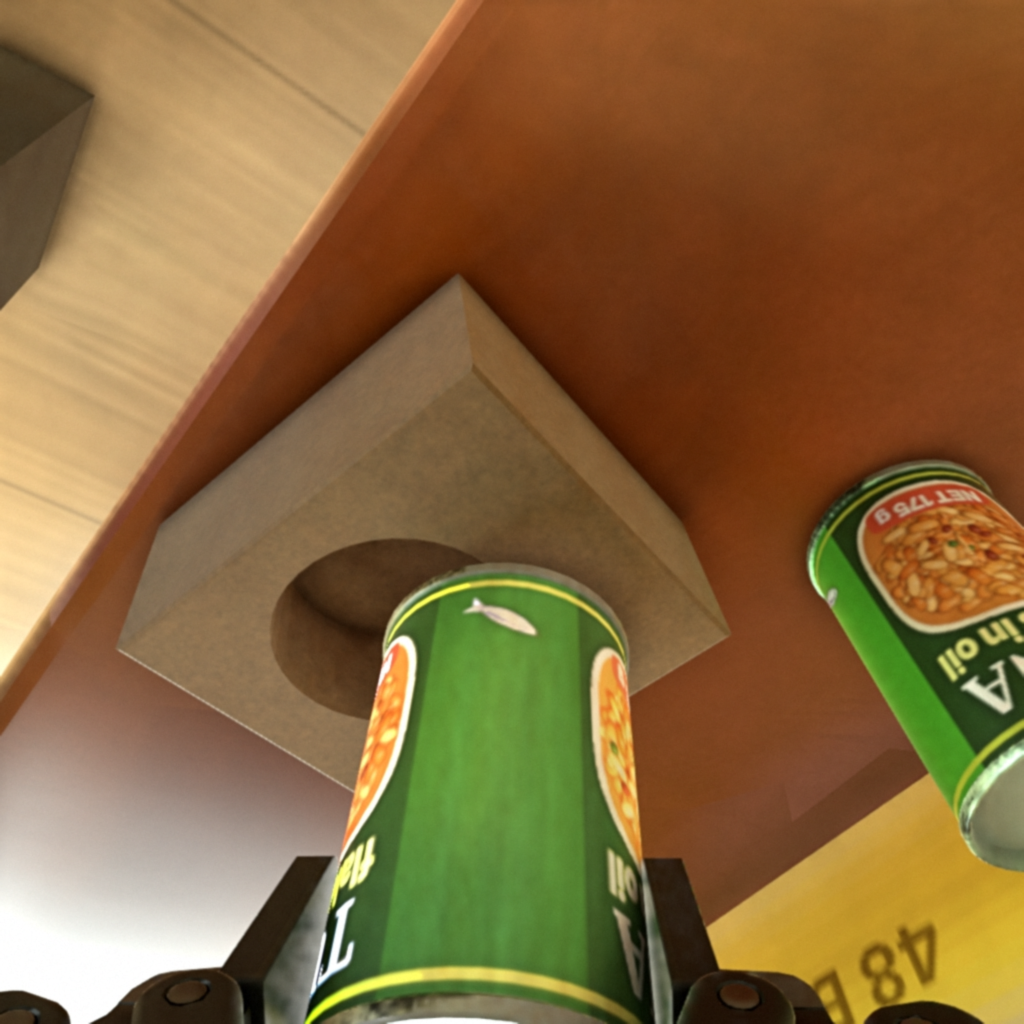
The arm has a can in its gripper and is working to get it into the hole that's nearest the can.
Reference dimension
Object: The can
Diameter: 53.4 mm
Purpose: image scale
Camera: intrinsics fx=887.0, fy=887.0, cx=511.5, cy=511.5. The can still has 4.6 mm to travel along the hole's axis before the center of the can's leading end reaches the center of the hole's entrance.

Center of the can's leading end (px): [506, 655]
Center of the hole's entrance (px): [397, 637]
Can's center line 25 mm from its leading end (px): [500, 746]
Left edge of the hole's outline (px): [271, 648]
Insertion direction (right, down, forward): [-0.11, -0.58, 0.81]
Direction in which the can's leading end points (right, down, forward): [0.04, -0.59, 0.81]
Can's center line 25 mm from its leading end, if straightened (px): [519, 745]
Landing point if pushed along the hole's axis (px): [503, 640]
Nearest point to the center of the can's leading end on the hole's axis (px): [398, 652]
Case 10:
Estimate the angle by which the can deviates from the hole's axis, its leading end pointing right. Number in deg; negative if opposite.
9
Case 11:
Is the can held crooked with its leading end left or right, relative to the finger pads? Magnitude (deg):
0°
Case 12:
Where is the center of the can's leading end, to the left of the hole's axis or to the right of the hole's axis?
Right
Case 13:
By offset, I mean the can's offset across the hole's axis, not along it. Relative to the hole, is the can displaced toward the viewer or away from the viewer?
Away from the viewer
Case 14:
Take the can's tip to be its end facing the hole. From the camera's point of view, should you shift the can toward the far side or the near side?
The near side
